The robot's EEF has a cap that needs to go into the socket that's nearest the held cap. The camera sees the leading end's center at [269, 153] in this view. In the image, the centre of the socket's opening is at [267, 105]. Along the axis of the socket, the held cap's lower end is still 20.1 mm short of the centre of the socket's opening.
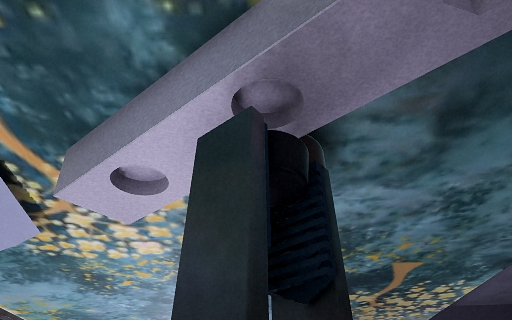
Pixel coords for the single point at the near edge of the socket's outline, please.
[266, 78]

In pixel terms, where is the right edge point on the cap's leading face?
[308, 154]

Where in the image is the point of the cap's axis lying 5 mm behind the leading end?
[269, 165]

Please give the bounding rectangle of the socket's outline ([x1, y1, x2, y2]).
[231, 78, 304, 129]

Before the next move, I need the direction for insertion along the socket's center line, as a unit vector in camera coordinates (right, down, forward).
[-0.03, -0.82, 0.57]

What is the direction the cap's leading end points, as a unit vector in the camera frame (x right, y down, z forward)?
[0.06, -0.82, 0.58]

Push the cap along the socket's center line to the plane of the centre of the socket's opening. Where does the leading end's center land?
[267, 109]

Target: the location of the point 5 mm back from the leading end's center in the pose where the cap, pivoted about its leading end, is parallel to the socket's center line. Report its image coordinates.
[270, 165]

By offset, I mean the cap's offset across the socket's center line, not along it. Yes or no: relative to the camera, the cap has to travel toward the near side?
Yes

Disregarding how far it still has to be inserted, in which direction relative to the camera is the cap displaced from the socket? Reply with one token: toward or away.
away

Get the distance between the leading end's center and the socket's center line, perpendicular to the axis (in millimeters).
2.0 mm
